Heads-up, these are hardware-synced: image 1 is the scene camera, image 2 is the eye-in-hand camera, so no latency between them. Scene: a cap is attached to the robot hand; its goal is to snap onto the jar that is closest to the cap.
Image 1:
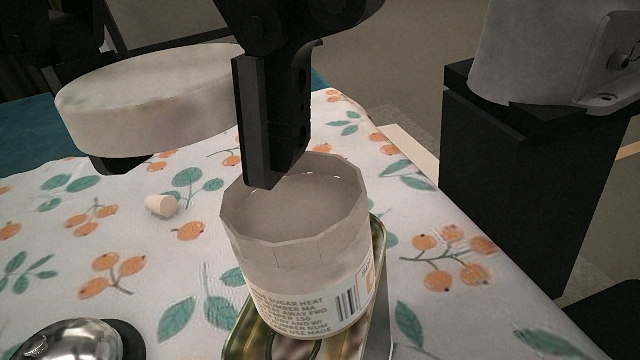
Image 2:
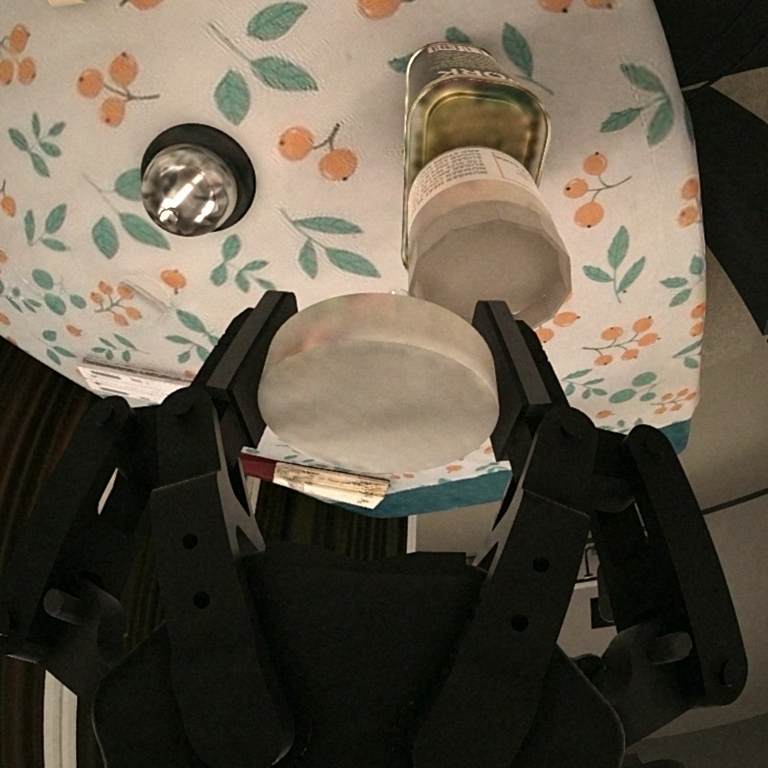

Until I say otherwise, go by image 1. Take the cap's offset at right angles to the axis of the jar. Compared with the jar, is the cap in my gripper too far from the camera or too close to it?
It's too far from the camera.

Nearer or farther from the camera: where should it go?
nearer

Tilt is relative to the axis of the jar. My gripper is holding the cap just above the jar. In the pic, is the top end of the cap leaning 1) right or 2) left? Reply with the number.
1

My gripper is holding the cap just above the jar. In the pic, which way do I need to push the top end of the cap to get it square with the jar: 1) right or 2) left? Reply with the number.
2

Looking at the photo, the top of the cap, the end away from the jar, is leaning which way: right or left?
right

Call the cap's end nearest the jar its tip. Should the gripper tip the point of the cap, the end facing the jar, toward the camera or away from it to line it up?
Away from it

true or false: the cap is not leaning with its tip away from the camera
true

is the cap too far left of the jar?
yes

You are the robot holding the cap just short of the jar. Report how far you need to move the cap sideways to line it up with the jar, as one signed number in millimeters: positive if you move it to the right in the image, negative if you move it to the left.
+26.6 mm

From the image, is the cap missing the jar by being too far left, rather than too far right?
Yes
